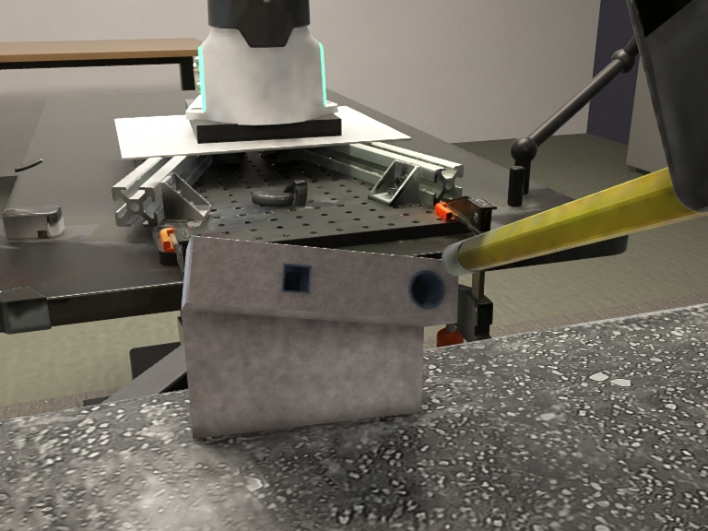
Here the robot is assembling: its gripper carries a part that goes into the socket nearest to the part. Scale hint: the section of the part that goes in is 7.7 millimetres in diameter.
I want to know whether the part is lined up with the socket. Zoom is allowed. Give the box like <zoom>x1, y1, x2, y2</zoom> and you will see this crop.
<zoom>360, 200, 510, 350</zoom>
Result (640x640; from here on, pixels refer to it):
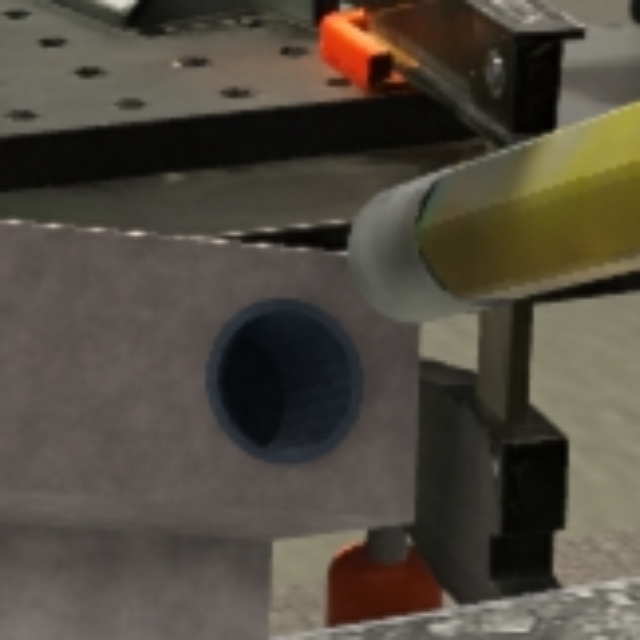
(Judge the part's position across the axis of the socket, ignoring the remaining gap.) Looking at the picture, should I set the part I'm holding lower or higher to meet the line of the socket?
lower
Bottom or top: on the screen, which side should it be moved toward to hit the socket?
bottom
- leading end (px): [397, 257]
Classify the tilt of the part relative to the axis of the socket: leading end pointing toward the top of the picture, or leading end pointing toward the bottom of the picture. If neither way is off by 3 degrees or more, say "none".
none
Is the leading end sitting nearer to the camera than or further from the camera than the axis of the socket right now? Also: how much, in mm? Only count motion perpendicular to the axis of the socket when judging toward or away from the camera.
further, 2.2 mm
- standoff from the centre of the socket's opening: 16.1 mm
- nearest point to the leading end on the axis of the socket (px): [388, 354]
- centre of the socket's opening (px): [285, 381]
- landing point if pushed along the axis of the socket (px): [294, 292]
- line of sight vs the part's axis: 22 degrees
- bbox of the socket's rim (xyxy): [217, 309, 352, 452]
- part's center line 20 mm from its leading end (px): [543, 214]
